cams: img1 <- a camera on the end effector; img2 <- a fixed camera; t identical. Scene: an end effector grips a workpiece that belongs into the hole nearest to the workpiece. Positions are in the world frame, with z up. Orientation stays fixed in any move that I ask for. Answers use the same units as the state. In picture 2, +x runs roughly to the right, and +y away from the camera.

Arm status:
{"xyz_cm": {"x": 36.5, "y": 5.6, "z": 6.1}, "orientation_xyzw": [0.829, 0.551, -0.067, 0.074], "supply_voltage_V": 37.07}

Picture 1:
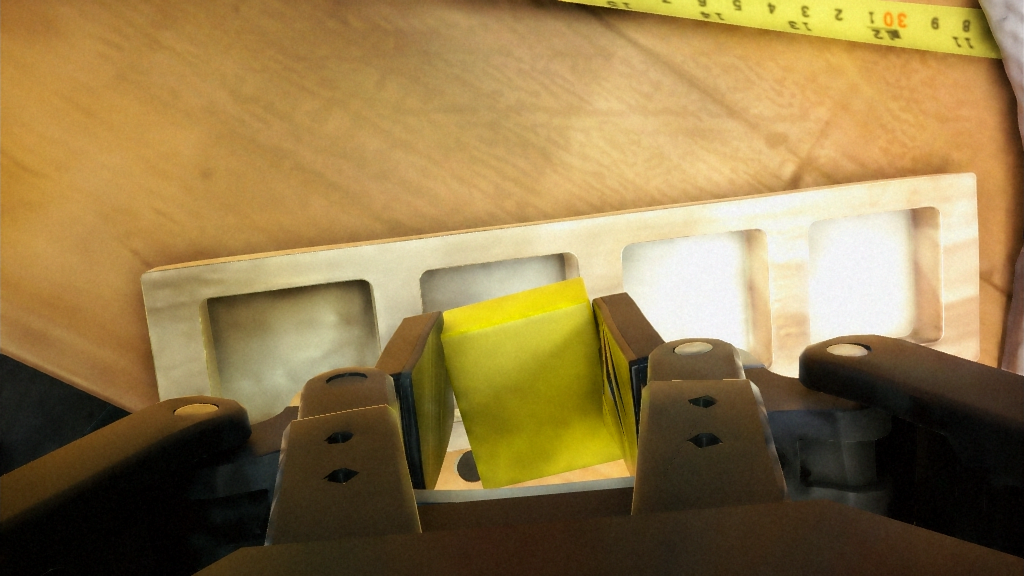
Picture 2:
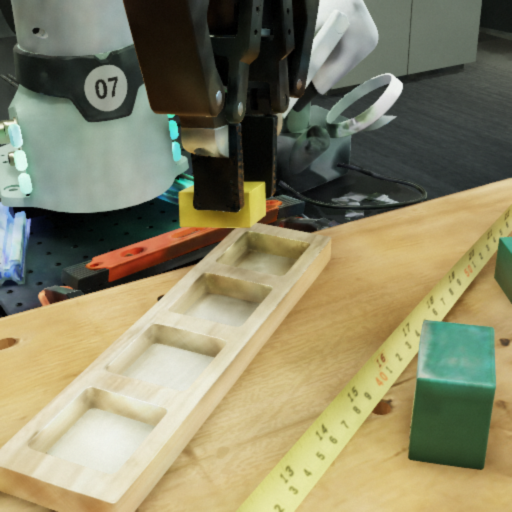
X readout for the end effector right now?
36.5 cm
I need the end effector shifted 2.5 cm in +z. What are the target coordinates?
{"x": 36.5, "y": 5.6, "z": 8.6}
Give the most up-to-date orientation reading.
[0.829, 0.551, -0.067, 0.074]
